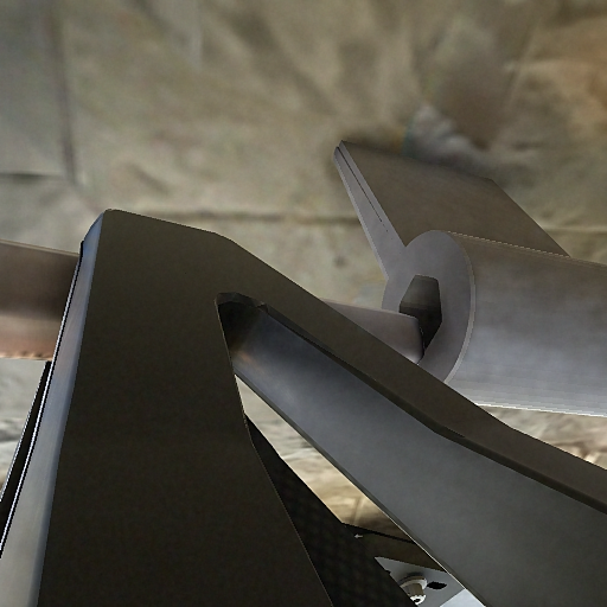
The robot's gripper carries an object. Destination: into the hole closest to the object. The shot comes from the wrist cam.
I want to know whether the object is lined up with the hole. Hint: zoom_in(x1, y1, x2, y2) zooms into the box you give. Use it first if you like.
zoom_in(280, 260, 540, 520)
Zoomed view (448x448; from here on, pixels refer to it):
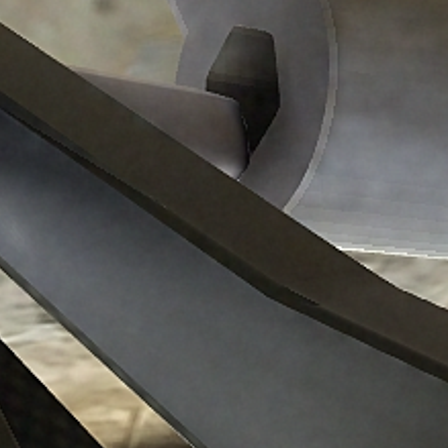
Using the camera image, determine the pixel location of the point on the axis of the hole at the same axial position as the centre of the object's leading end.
(204, 86)
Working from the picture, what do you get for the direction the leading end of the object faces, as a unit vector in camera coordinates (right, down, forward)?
[0.73, 0.12, 0.67]
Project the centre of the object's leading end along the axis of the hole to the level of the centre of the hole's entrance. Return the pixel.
(243, 151)
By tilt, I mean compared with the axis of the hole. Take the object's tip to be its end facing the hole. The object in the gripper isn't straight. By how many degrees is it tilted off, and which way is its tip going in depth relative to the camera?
23.0°, tip away from the camera
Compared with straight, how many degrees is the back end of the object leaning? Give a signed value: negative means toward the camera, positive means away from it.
-23.0°
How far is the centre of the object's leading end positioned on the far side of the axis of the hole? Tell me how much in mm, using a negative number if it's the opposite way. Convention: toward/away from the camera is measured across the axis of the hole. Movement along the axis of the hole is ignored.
-2.0
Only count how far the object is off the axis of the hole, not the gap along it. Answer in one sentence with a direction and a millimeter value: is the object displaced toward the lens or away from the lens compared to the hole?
It is displaced 2.0 mm toward the lens.
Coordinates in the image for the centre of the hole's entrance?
(240, 92)
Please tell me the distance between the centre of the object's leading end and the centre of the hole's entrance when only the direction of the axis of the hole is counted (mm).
3.8
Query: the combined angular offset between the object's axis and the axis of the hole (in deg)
23.0
